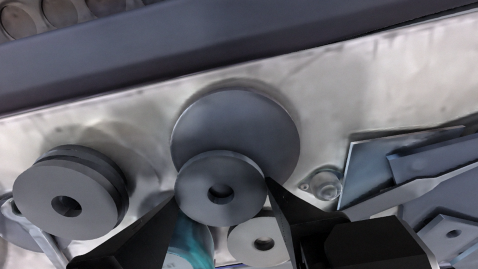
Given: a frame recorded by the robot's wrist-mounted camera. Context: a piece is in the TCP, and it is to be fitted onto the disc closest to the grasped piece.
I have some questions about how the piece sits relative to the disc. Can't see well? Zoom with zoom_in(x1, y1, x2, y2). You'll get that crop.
zoom_in(50, 9, 310, 269)
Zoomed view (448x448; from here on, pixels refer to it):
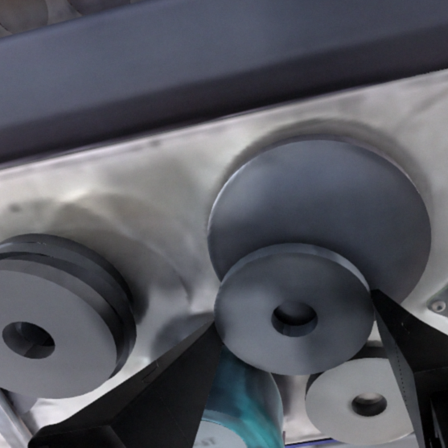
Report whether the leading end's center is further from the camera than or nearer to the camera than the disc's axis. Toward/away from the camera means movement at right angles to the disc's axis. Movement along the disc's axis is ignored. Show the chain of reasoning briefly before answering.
Leading end at (295, 308), disc at (319, 249)
Gap along the axis ≈ 1.7 mm
Pushed straight on, it lands at (295, 306)
Its miss has a component of 58.3 px further from the camera
Scale that way ≈ 1.76 px/mm
Offset = 58.3 / 1.76 = 33.1 mm
So: further
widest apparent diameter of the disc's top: 223 px
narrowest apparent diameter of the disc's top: 192 px
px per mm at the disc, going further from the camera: 1.9
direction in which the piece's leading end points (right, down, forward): [-0.02, -0.46, 0.89]
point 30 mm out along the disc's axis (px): (319, 290)
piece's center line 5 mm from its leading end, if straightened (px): (294, 315)
